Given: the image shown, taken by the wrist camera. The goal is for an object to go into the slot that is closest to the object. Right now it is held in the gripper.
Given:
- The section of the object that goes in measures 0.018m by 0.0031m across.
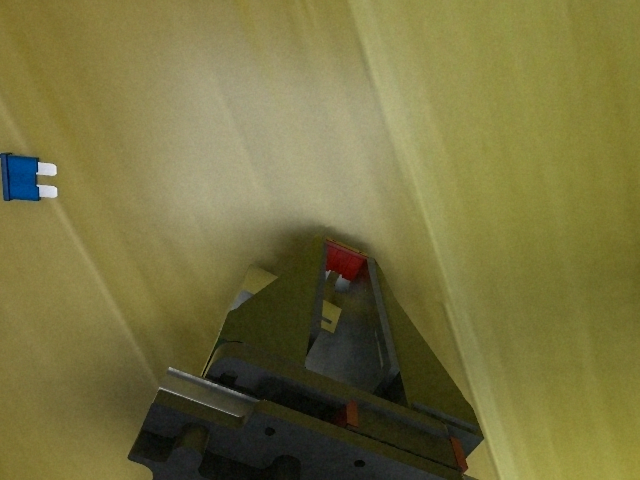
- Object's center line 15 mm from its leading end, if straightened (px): (346, 258)

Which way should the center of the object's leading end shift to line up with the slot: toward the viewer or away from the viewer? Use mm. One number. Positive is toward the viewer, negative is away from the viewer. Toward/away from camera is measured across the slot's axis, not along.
+1.7
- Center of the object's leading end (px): (327, 288)
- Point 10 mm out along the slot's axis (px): (324, 293)

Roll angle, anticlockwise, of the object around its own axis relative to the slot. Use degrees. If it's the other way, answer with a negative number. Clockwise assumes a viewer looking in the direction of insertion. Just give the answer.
-2

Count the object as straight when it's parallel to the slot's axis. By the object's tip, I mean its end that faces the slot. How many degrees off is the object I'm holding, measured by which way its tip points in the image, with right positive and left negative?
5°

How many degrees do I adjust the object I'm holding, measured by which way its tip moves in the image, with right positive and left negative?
-5°
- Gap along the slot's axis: 12.2 mm
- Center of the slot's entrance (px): (313, 313)
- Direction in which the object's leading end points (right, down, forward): [-0.41, 0.89, 0.22]
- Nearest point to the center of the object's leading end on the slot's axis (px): (327, 289)

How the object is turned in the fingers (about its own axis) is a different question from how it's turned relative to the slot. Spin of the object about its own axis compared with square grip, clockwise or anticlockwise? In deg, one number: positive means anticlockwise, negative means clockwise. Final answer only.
-3
